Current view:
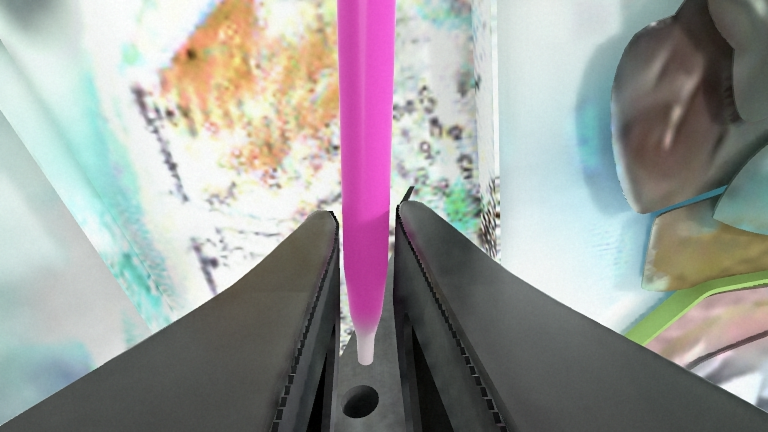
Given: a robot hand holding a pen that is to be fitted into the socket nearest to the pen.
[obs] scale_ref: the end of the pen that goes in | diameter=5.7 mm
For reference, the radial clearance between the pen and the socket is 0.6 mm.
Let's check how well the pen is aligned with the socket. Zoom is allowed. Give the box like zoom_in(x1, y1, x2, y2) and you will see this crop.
zoom_in(250, 202, 480, 432)
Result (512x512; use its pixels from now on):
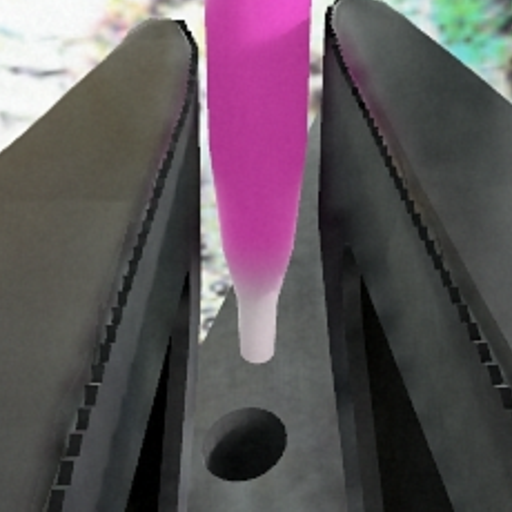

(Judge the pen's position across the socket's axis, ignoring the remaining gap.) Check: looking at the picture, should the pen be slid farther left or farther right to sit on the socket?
Farther left

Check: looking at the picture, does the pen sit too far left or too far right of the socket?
Too far right

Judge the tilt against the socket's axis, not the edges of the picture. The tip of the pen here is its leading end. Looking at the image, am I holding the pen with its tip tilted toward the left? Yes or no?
Yes

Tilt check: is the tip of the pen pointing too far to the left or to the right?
left

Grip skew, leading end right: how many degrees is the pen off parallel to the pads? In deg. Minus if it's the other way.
0

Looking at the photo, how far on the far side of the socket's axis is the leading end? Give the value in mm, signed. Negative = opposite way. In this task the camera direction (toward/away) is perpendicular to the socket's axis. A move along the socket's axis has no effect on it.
6.0

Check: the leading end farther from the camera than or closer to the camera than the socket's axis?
Farther
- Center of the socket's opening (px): (244, 443)
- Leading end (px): (257, 350)
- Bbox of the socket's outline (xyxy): [201, 407, 286, 481]
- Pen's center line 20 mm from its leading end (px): (257, 161)
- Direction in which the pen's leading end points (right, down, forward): [-0.02, 0.84, 0.54]
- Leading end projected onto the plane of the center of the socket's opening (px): (264, 375)
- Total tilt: 12°
